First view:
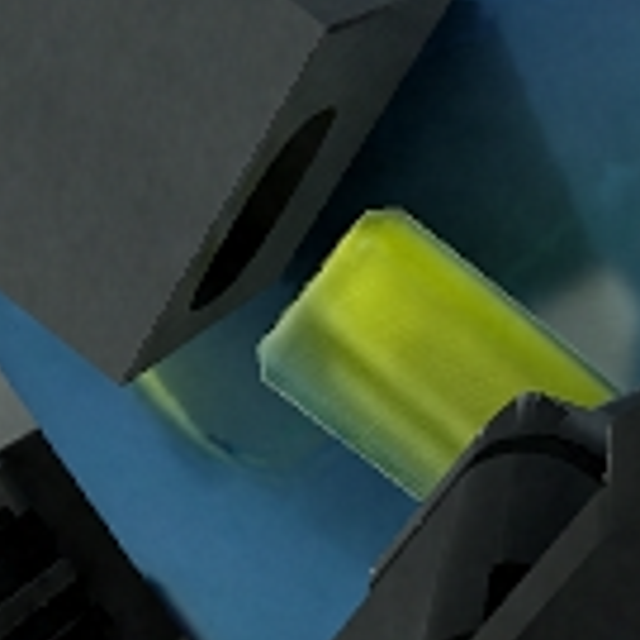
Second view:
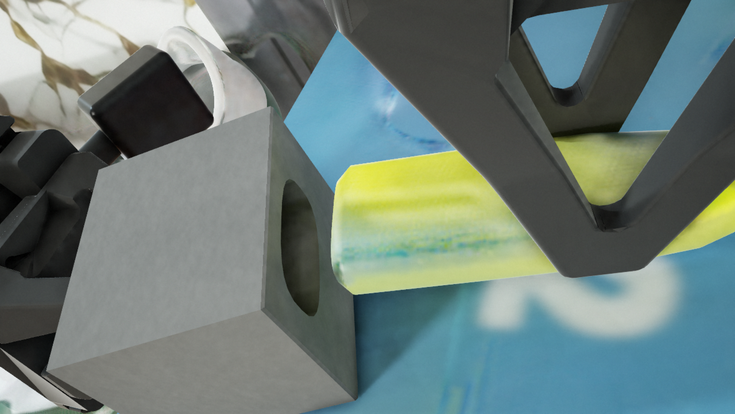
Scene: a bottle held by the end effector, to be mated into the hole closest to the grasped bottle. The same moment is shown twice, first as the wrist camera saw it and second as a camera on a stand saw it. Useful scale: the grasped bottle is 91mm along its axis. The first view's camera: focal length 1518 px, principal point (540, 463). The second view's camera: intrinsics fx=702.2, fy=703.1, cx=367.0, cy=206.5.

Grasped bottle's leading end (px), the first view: (310, 280)
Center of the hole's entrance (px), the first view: (262, 211)
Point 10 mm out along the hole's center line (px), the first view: (328, 263)
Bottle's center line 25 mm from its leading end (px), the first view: (474, 409)
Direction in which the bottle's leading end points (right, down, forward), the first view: [-0.77, -0.60, -0.21]
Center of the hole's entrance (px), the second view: (301, 245)
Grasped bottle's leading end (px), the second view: (338, 230)
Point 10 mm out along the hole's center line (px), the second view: (345, 231)
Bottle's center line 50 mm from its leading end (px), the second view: (600, 199)
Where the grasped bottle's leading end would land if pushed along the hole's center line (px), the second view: (294, 244)
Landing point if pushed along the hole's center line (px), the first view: (245, 228)
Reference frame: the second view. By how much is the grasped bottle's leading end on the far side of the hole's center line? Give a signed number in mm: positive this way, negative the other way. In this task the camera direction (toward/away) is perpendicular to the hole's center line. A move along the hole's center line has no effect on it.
-3
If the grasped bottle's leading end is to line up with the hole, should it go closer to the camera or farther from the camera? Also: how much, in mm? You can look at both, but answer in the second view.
Farther, 3 mm
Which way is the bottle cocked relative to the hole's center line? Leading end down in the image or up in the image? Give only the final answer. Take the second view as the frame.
Up
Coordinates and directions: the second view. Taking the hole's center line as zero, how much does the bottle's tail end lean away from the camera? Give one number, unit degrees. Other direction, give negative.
4
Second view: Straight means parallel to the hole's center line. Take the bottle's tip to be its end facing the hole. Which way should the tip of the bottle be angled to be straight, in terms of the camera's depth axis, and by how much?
Away from the camera, 4°
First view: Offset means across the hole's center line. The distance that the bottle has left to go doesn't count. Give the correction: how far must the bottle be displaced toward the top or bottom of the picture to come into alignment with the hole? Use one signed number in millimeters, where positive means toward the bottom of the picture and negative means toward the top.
-3 mm
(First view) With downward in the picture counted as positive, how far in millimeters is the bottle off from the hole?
+3 mm
